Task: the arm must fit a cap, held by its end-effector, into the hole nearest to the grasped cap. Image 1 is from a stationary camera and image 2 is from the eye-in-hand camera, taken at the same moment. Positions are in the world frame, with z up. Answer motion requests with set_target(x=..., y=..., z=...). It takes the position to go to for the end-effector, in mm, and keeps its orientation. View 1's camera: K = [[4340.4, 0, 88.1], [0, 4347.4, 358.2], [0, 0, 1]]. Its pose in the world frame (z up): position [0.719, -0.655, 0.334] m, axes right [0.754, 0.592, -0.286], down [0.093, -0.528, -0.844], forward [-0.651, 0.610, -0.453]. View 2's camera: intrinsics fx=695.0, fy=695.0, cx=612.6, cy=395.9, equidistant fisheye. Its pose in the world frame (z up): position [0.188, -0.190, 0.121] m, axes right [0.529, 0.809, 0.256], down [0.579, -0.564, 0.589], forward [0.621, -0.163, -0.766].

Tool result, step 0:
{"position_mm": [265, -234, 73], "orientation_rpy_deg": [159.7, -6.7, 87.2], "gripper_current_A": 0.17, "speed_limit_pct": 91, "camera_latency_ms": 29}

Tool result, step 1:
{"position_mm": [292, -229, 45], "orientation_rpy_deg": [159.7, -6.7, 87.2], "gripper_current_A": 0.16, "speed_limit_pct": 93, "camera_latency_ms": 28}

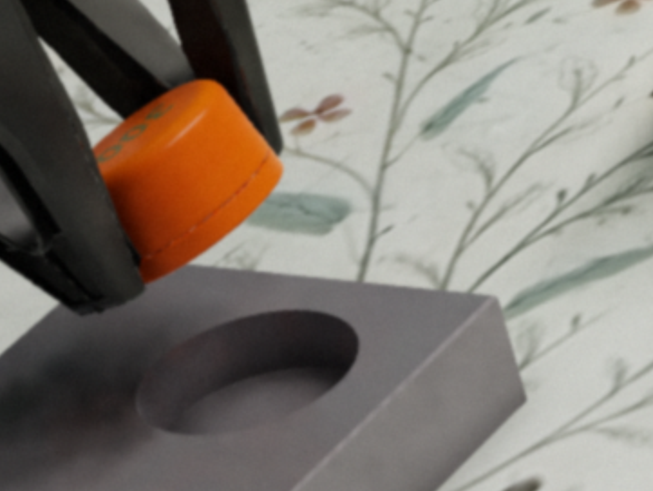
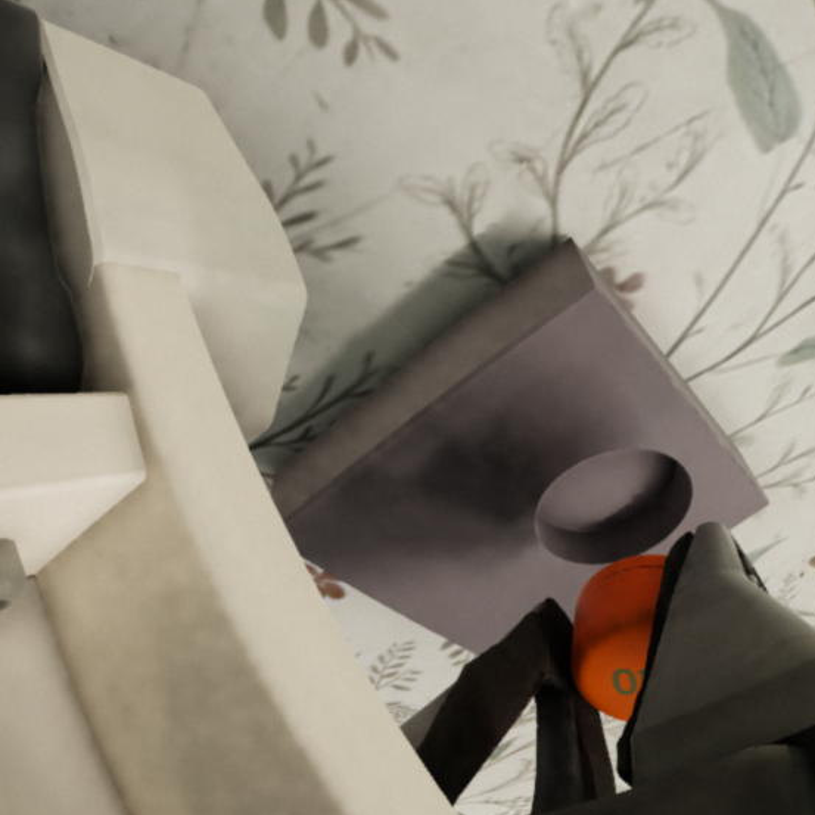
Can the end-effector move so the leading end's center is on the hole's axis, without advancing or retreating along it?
set_target(x=290, y=-228, z=45)
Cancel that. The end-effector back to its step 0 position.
set_target(x=265, y=-234, z=73)
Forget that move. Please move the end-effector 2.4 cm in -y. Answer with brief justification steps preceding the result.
Now at [292, -229, 45]
Move by [0, -24, 0]
x: 292 + 0 = 292
y: -229 - 24 = -253
z: 45 + 0 = 45
So: set_target(x=292, y=-253, z=45)
